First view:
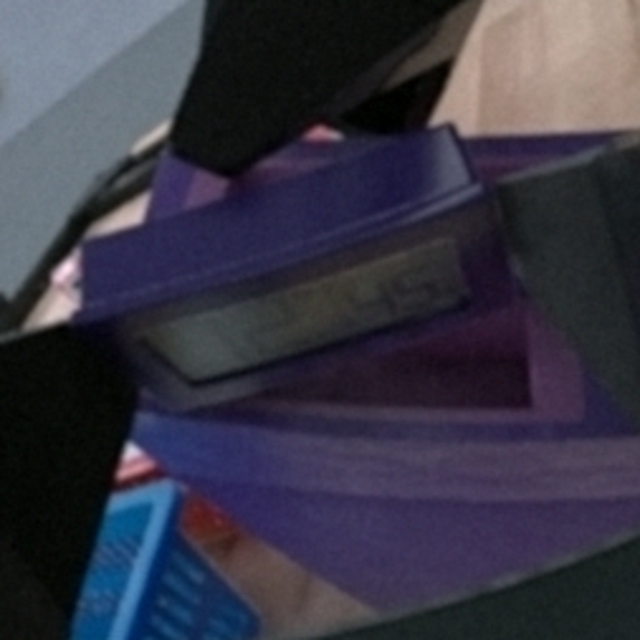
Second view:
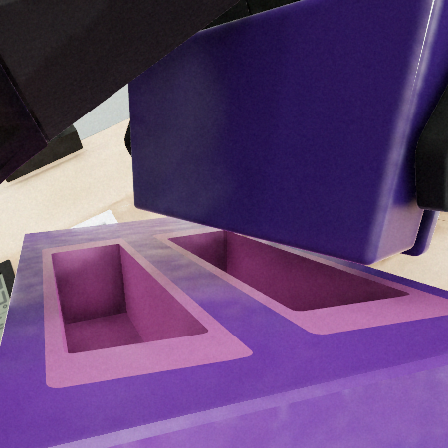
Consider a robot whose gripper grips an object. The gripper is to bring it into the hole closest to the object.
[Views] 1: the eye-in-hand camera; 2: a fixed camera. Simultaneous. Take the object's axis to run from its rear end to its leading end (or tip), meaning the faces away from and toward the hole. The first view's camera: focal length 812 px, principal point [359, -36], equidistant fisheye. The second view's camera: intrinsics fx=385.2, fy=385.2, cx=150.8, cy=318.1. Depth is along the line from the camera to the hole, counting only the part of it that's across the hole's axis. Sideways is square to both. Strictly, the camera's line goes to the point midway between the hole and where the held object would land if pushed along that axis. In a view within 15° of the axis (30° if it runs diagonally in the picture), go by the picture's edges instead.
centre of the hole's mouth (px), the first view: [350, 356]
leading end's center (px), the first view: [331, 327]
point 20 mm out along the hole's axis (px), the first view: [325, 301]
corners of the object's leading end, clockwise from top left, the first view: [162, 335], [487, 233], [518, 307], [170, 413]
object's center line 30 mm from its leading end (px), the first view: [269, 232]
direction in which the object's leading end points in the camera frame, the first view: [0.24, 0.75, 0.62]
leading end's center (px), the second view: [244, 228]
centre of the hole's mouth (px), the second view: [249, 256]
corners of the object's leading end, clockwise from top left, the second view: [131, 212], [180, 204], [428, 255], [376, 278]
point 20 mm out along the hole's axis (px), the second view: [251, 150]
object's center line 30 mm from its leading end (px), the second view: [259, 37]
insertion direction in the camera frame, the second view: [0.07, 0.92, 0.38]
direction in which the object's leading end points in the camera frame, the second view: [0.03, 0.89, 0.45]
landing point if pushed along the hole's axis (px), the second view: [244, 260]
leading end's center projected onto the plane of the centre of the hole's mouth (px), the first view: [339, 343]
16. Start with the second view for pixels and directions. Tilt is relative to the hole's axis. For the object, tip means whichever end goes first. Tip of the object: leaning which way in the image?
Left
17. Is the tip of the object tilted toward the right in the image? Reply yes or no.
no
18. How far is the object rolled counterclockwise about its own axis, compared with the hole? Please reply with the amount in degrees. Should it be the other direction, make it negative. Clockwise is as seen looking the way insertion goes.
20
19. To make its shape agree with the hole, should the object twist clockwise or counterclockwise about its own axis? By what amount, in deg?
clockwise, 20°
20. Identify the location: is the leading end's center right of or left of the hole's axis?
left
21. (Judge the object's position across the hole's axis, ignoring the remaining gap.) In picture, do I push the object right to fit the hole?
Yes
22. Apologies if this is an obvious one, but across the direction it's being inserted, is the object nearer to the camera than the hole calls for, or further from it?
nearer
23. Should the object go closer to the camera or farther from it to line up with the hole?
Farther
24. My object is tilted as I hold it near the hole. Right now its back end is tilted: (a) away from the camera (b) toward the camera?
b
